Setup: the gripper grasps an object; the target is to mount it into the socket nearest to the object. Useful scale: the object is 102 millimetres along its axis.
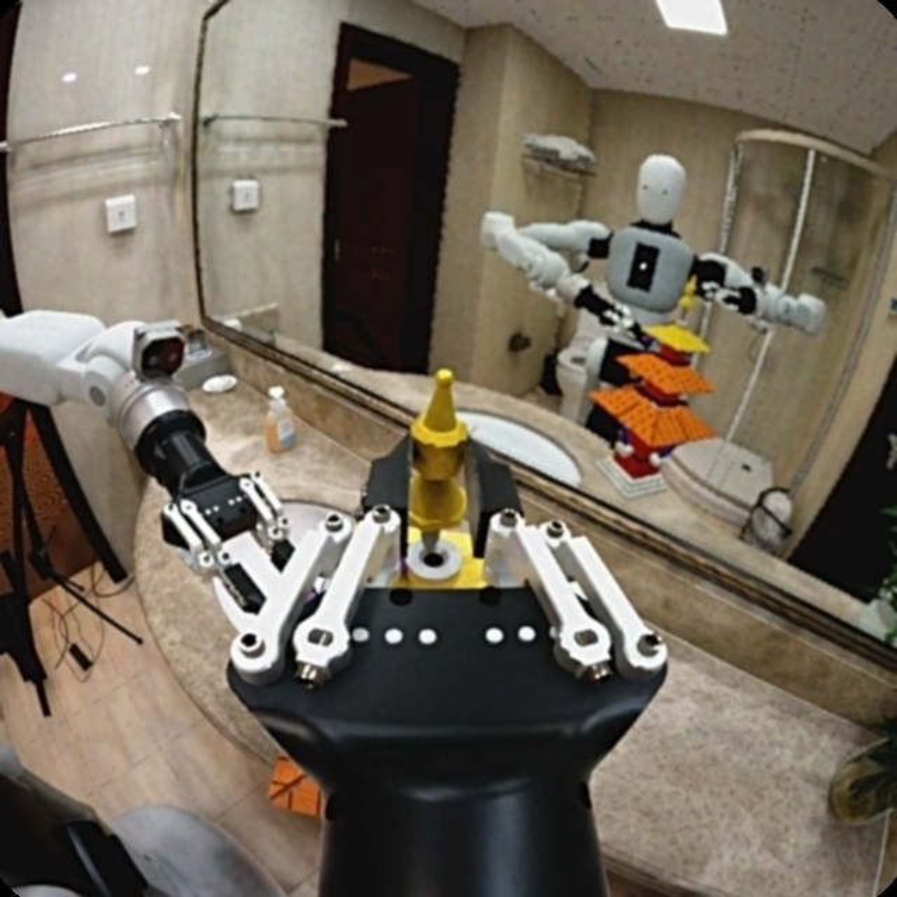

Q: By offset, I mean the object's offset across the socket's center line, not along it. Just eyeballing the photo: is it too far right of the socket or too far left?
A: It's too far left.
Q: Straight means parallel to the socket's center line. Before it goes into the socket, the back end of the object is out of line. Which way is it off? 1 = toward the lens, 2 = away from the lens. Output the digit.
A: 1
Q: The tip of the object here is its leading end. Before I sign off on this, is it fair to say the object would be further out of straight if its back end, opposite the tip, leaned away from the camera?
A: No
